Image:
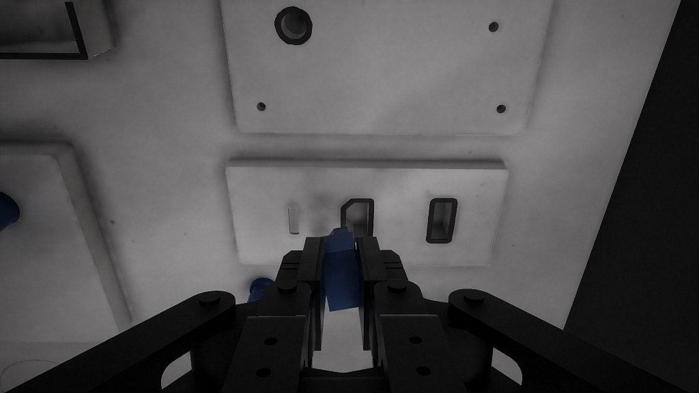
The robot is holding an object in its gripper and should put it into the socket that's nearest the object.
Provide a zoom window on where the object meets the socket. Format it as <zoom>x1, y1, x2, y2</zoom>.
<zoom>260, 120, 480, 340</zoom>
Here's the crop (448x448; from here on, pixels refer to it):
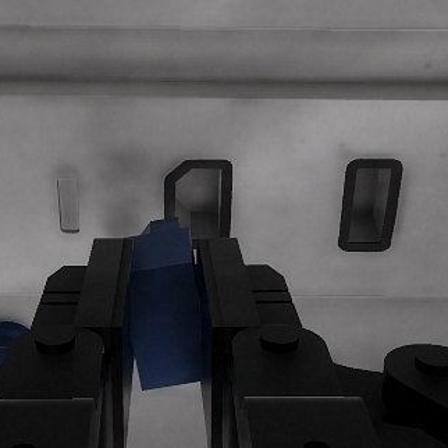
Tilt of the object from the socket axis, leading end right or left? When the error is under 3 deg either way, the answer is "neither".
neither
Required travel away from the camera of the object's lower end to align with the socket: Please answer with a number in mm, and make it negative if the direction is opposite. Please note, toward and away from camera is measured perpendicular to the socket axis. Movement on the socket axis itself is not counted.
3.1
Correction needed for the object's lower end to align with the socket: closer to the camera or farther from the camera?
farther
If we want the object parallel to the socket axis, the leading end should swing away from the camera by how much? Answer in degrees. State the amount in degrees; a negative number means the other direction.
-15
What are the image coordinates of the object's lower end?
(165, 263)
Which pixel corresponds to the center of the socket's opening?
(197, 205)
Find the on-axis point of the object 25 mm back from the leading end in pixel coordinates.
(166, 323)
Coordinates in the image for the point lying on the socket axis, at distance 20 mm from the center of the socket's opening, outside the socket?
(198, 262)
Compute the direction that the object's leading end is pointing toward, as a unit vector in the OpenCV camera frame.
[-0.02, -0.28, 0.96]
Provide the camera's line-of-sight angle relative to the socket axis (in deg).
34 deg
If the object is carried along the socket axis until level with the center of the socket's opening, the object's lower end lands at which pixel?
(168, 193)
